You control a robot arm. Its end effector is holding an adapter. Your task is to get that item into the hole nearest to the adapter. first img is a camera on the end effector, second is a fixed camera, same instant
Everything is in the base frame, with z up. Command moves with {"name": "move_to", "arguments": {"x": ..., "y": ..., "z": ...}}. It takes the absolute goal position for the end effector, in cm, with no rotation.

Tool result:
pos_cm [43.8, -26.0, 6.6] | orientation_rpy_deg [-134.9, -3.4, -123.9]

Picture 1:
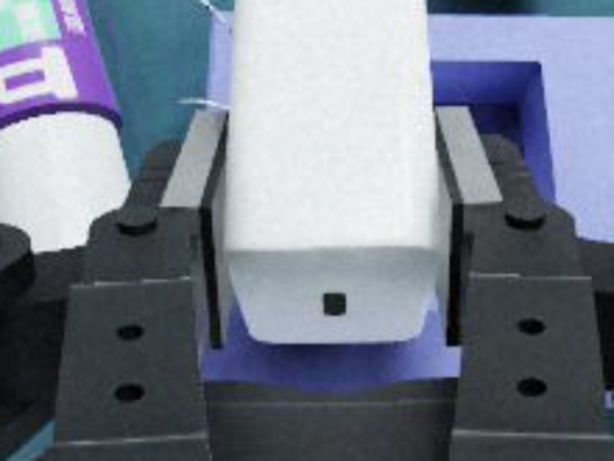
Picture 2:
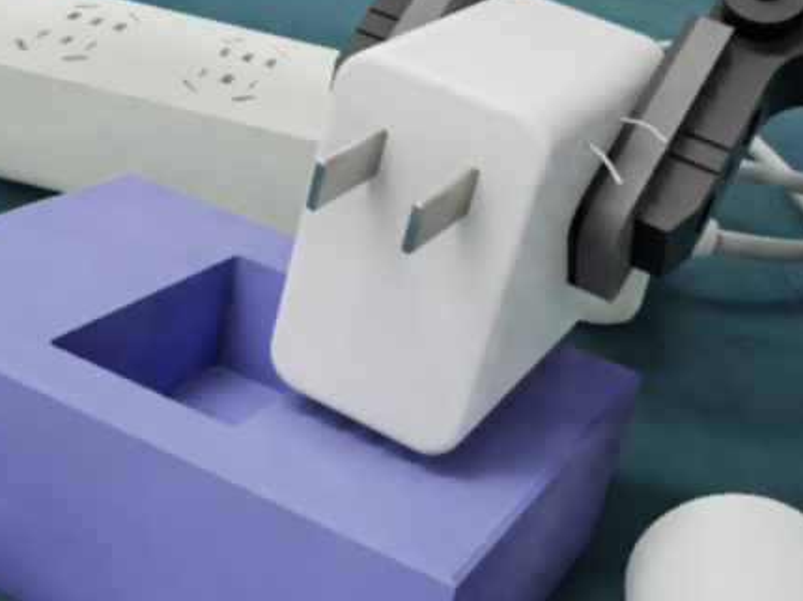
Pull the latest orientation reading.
[-134.9, -3.4, -123.9]
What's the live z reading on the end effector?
6.6 cm
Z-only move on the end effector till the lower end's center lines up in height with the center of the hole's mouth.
{"name": "move_to", "arguments": {"x": 43.8, "y": -26.0, "z": 6.1}}
